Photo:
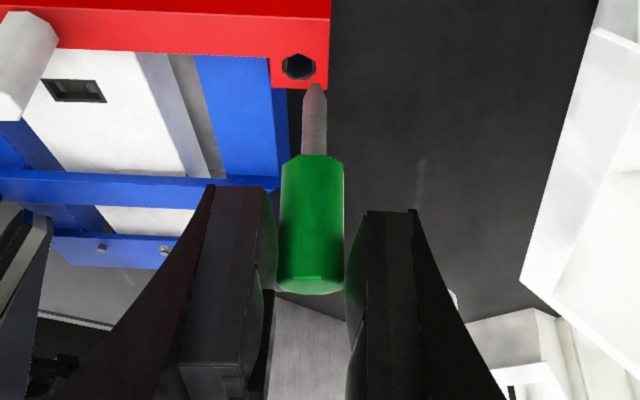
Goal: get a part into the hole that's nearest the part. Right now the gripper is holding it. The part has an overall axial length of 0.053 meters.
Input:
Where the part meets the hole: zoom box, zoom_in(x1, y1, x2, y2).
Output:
zoom_in(210, 0, 440, 230)
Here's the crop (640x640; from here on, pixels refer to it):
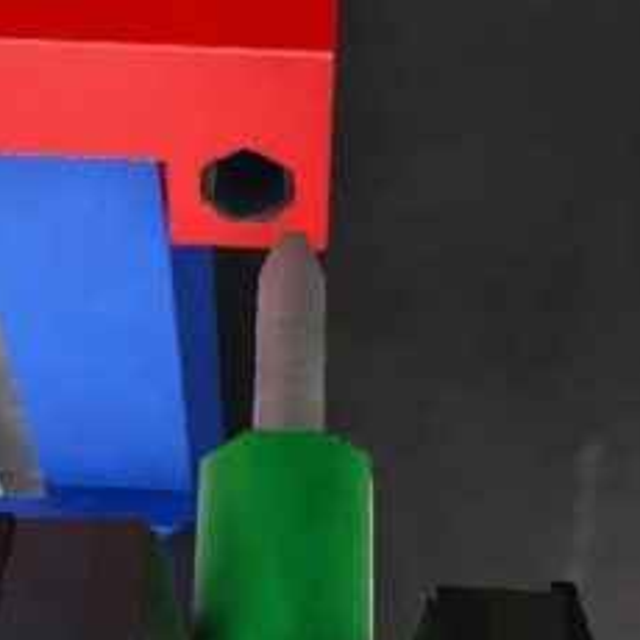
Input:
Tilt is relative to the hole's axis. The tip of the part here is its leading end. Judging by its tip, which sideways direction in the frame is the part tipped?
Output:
Left
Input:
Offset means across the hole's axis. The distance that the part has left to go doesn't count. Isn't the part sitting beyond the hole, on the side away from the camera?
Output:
No
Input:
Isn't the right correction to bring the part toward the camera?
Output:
No
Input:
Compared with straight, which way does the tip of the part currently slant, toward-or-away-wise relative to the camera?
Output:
Toward the camera
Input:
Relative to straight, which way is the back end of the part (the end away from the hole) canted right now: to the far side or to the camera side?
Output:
Far side
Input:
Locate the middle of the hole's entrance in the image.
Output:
[247, 189]
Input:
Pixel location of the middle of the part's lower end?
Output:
[292, 236]
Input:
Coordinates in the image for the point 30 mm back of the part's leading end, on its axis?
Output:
[286, 528]
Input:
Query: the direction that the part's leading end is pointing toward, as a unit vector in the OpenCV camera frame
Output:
[0.01, -0.91, 0.41]
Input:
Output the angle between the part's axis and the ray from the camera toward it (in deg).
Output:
52°
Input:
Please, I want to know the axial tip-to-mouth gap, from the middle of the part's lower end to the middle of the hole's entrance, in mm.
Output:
8.9 mm
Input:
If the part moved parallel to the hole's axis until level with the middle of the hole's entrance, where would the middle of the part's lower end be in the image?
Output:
[296, 169]
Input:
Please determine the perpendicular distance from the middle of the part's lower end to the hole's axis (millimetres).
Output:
5.6 mm
